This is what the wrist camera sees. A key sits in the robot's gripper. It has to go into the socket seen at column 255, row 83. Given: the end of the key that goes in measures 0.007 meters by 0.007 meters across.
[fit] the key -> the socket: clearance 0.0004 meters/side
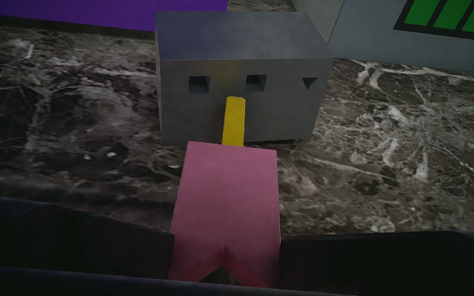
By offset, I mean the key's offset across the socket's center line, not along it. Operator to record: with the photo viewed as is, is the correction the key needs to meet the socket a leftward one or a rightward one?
Rightward

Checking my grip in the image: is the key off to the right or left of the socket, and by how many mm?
Left, 9.5 mm

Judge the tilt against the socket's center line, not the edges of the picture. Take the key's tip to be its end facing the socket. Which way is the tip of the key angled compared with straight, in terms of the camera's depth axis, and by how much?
Away from the camera, 9°

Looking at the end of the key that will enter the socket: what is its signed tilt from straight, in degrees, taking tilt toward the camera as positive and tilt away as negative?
-9°

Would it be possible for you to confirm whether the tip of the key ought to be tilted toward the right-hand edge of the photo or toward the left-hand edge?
It ought to be tilted toward the left-hand edge.

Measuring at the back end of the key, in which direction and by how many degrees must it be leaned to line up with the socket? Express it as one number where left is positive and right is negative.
-11°

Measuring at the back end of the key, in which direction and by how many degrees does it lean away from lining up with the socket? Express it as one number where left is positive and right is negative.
+11°
